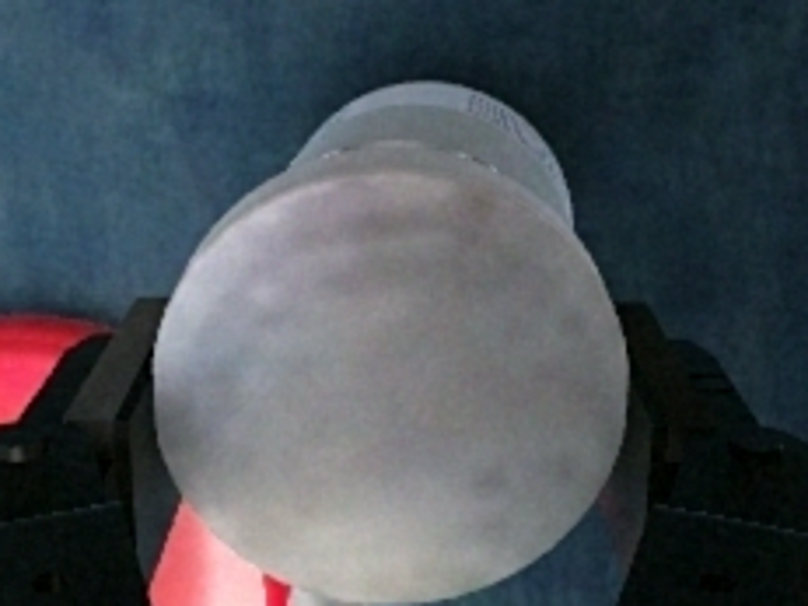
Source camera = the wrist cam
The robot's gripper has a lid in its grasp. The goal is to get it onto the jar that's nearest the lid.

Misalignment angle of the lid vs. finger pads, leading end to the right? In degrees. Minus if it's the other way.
0
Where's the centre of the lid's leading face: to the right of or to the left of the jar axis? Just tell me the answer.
right
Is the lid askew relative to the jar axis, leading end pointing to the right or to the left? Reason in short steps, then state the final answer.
Leading end at x=392, y=362
10 mm back along its center line: x=391, y=401
If it were straight, that would be at x=381, y=400
The difference has a component of 10.1 px to the right
At about 9.24 px/mm, that's 10.1 / 9.24 = 1.1 mm
Its rear end leans asin(1.1 / 10) = 6° that way, so its leading end points to the left
Answer: left
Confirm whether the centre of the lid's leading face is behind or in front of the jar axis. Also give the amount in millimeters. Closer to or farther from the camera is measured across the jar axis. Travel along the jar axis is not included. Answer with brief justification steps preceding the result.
Leading end at x=392, y=362, jar at x=401, y=311
Gap along the axis ≈ 25.3 mm
Pushed straight on, it lands at x=414, y=286
Its miss has a component of 27.7 px toward the viewer
Scale that way ≈ 6.83 px/mm
Offset = 27.7 / 6.83 = 4.1 mm
Answer: in front, 4.1 mm
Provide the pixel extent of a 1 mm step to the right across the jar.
7.3
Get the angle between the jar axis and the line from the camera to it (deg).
22°
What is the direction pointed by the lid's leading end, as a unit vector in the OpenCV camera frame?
[-0.03, -0.29, 0.96]
